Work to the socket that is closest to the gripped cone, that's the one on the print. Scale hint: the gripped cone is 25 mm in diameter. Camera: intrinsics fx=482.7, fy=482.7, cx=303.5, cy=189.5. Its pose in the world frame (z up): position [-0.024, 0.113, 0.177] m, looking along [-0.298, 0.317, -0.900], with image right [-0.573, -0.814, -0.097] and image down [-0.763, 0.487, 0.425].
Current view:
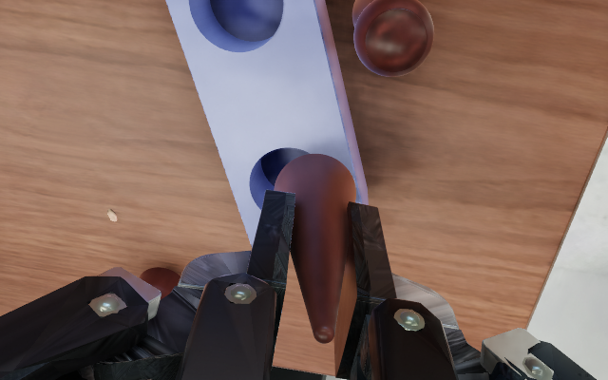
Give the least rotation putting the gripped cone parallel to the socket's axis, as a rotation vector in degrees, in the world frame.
[-10, -4, 0]
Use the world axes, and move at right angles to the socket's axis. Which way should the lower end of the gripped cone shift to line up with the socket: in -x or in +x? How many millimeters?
+x, 3.5 mm
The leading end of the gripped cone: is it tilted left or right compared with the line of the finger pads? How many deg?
0°
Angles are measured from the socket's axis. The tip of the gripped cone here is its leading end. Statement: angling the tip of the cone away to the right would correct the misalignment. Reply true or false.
true
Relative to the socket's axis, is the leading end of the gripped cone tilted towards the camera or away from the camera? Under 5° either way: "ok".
Away
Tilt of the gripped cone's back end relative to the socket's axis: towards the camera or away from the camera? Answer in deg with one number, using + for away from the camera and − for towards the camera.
-10
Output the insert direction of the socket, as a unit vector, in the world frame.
[0.00, 0.00, -1.00]
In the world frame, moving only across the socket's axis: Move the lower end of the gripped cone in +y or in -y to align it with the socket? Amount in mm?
+y, 8.1 mm
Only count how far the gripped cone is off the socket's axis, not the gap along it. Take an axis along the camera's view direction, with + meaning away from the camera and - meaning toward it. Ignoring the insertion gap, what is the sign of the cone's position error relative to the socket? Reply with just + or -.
-
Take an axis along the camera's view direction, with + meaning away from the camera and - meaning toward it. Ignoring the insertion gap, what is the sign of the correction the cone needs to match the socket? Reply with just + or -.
+
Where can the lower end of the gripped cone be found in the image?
x=315, y=194
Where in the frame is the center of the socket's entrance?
x=290, y=186
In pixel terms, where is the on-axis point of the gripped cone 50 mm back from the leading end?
x=320, y=264
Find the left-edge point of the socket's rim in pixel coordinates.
x=249, y=177
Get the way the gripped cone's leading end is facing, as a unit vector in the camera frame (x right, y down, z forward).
[0.00, -0.28, 0.96]
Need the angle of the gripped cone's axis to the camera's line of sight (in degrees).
17°
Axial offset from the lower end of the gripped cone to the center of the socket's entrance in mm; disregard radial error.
8.4 mm
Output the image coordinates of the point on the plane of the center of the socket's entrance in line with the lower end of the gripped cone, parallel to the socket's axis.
x=317, y=182
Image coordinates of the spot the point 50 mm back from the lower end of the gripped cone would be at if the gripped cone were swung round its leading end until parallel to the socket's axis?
x=296, y=298
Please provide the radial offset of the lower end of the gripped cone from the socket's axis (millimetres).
8.8 mm
